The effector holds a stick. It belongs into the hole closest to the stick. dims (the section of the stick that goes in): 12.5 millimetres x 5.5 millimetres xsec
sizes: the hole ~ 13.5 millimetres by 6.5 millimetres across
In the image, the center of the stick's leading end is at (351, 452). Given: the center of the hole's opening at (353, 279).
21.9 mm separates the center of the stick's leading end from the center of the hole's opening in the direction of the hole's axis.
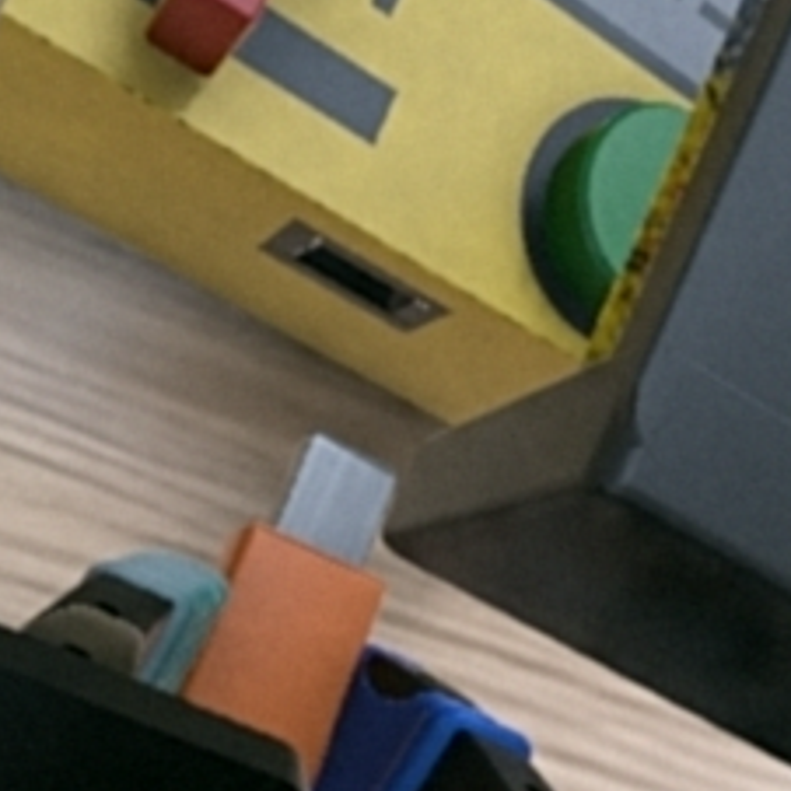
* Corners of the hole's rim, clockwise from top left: (295, 258), (316, 243), (412, 300), (388, 312)
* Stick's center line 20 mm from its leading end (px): (294, 596)
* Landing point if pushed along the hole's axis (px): (413, 301)
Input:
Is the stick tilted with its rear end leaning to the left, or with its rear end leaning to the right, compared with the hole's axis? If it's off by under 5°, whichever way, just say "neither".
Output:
neither
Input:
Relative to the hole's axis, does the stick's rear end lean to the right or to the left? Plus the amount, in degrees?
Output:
1° right
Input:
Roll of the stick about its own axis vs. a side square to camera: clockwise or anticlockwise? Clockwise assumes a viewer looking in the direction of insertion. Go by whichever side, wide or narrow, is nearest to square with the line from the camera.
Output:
Clockwise
